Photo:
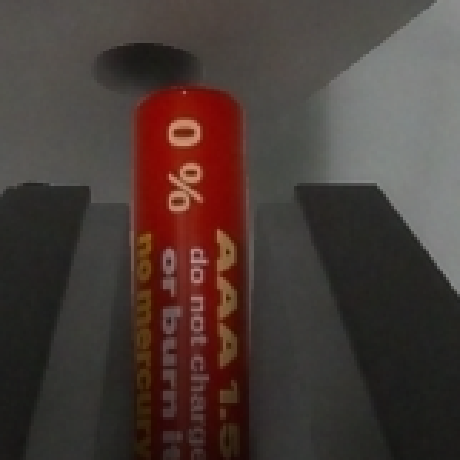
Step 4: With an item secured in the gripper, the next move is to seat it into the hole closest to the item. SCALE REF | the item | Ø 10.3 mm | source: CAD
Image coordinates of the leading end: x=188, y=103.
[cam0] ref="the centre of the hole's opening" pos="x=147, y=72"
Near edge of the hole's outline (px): x=147, y=42
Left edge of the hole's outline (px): x=90, y=71
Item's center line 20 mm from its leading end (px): x=191, y=315
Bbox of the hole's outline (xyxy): [91, 42, 204, 98]
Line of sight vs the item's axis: 65°
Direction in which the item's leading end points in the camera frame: [0.00, -0.96, 0.28]
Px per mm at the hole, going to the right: 10.5
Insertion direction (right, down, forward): [0.03, -0.95, 0.32]
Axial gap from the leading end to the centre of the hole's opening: 3.3 mm
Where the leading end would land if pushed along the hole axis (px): x=189, y=72
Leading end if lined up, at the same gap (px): x=146, y=103
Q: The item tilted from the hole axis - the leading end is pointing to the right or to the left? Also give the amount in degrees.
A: Left, 1°
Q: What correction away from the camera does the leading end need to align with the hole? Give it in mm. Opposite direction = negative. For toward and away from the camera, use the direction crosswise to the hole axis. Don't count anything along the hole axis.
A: 0.1
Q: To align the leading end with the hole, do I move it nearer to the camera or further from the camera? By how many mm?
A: Further, 0.1 mm
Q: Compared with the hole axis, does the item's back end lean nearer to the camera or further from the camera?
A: Further
